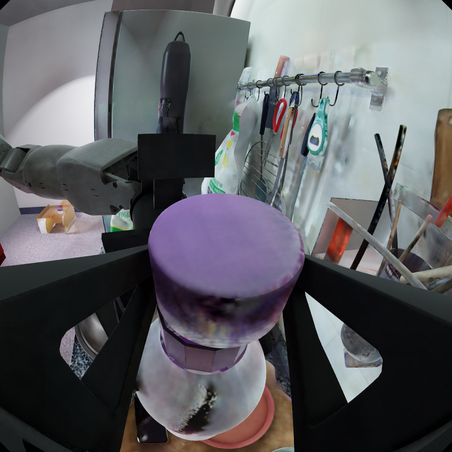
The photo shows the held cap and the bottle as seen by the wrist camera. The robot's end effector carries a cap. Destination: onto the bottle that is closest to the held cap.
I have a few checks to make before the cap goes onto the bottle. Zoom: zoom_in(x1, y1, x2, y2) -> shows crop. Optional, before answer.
zoom_in(100, 180, 310, 390)
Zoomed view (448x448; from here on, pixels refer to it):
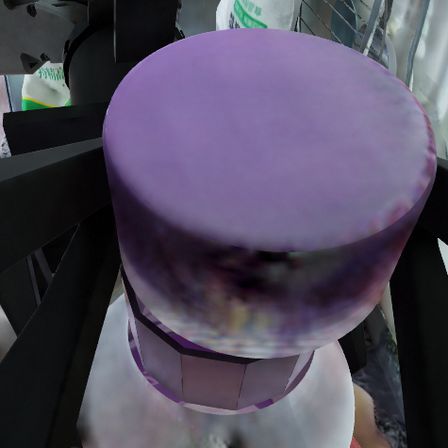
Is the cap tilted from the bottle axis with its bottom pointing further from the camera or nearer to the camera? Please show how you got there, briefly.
If it were straight, the cap would be seen about 43° from end-on
It's seen about 36° from end-on
Its upper end leans 43 - 36 = 7° nearer to the camera, so its bottom points further from the camera
Answer: further
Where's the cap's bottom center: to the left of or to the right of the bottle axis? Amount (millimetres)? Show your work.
Bottom at [258, 229], bottle at [230, 267]
Gap along the axis ≈ 12.3 mm
Pushed straight on, it lands at [251, 270]
Its miss has a component of 21.3 px to the right
Scale that way ≈ 5.14 px/mm
Offset = 21.3 / 5.14 = 4.1 mm
Answer: 4.1 mm right
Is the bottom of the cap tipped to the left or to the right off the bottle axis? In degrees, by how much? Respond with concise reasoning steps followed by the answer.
Bottom at [258, 229]
20 mm back along its center line: [269, 149]
If it were straight, that would be at [273, 139]
The difference has a component of 3.1 px to the left
At about 6.77 px/mm, that's 3.1 / 6.77 = 0.5 mm
Its upper end leans asin(0.5 / 20) = 1° that way, so its bottom points to the right
Answer: 1 degree right
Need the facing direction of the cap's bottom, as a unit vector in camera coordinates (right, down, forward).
[-0.09, 0.79, 0.61]
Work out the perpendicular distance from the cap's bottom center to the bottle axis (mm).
4.2
